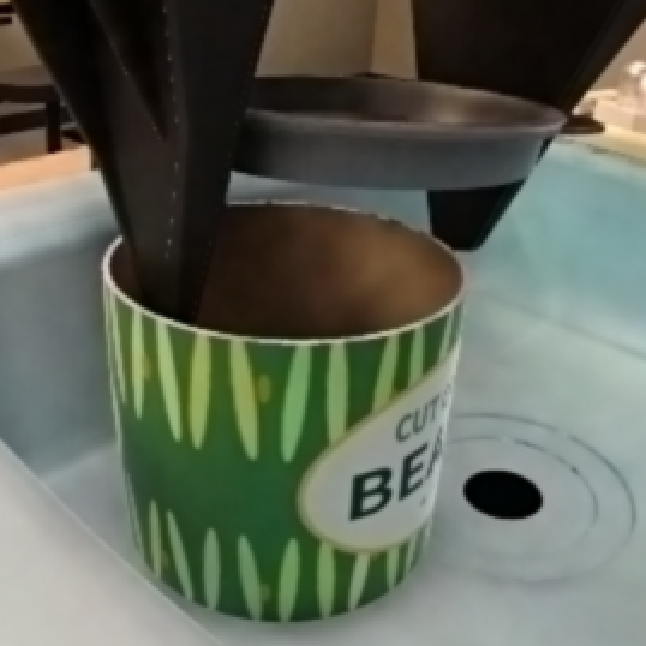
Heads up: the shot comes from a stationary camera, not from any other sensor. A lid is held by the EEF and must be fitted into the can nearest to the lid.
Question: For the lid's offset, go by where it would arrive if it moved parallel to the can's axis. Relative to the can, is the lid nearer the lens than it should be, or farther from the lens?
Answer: Farther
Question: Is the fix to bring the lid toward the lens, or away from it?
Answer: Toward the lens, 6 mm.
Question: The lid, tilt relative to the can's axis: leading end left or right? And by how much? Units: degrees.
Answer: right, 1°
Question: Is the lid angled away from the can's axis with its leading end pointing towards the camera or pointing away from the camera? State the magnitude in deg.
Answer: towards, 3°
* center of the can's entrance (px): [286, 257]
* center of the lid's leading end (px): [364, 149]
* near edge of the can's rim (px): [271, 340]
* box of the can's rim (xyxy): [109, 203, 463, 340]
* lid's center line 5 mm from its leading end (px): [366, 119]
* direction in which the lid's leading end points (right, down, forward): [-0.08, 0.92, 0.39]
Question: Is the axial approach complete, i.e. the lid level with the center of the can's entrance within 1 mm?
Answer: no
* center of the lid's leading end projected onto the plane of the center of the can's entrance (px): [355, 248]
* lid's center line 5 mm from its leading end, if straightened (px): [367, 120]
